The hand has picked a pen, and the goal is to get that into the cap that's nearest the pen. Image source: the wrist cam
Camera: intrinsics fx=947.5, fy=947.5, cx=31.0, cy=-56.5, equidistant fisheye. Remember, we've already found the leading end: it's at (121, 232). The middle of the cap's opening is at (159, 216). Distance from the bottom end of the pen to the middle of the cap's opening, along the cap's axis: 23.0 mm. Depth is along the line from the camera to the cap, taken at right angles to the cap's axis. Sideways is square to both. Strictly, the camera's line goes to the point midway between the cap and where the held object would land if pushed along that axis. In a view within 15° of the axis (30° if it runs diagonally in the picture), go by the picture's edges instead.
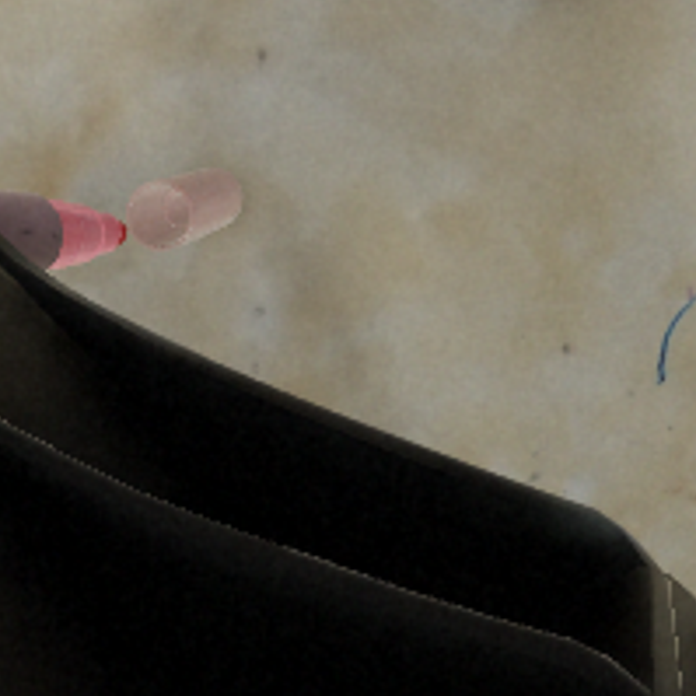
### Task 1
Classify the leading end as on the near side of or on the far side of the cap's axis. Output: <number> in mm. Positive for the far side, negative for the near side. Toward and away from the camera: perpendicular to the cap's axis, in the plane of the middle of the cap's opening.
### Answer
-0.6

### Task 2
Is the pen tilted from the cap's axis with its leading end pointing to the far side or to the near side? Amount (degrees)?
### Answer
7° to the near side

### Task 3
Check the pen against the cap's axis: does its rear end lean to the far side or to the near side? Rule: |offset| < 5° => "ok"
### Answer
far side
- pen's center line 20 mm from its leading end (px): (52, 234)
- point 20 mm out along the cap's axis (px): (122, 228)
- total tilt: 10°
